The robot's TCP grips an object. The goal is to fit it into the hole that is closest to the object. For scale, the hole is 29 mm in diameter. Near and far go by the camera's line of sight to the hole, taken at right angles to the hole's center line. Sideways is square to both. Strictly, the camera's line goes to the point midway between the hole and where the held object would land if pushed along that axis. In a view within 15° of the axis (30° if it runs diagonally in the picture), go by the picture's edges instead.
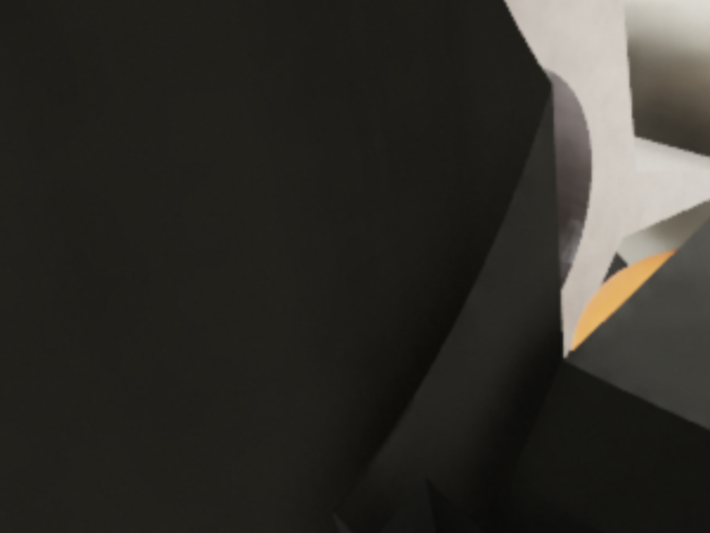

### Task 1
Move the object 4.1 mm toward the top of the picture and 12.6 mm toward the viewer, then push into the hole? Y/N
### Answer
Yes. It's already straight, so go ahead.
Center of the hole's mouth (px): (496, 236)
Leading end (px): (587, 324)
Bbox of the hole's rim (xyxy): [370, 65, 591, 396]
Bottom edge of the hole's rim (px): (429, 396)
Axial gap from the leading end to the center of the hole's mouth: 4.7 mm
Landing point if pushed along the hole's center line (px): (545, 306)
